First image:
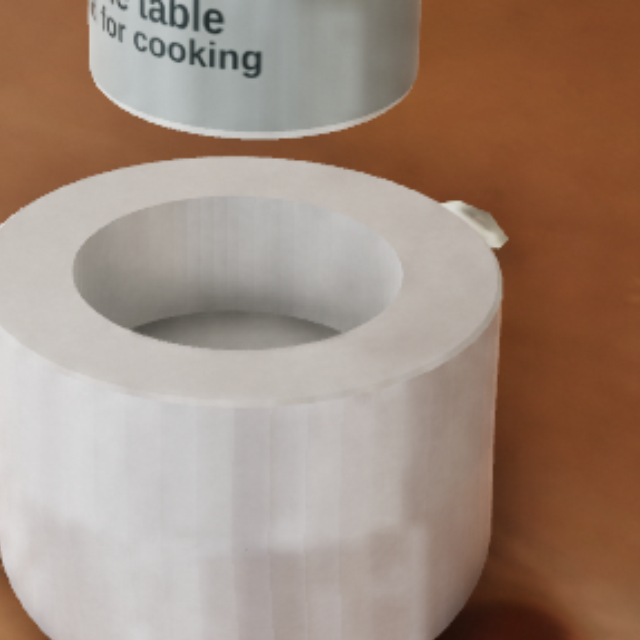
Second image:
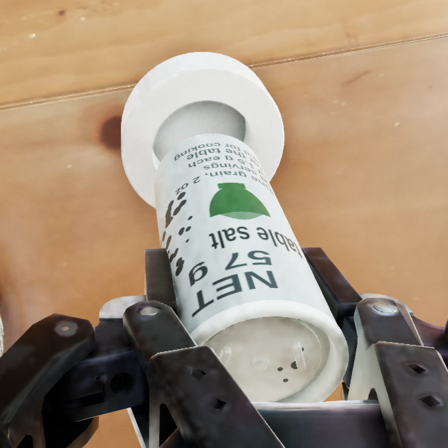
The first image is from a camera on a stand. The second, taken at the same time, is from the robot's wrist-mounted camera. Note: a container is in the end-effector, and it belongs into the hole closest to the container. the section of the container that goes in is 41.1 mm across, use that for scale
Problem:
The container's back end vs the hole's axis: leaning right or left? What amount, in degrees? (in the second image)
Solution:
0°

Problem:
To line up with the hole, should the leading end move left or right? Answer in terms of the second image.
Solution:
right

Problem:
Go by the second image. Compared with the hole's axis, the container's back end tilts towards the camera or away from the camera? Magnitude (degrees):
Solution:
0°
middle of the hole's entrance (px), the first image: [236, 269]
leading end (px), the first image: [253, 73]
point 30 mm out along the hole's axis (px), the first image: [239, 57]
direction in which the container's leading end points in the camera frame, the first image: [0.01, 0.88, 0.48]
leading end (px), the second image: [207, 183]
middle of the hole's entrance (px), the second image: [203, 150]
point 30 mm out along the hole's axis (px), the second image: [213, 184]
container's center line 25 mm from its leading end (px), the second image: [217, 218]
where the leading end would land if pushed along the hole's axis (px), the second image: [198, 151]
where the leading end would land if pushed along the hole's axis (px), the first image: [250, 272]
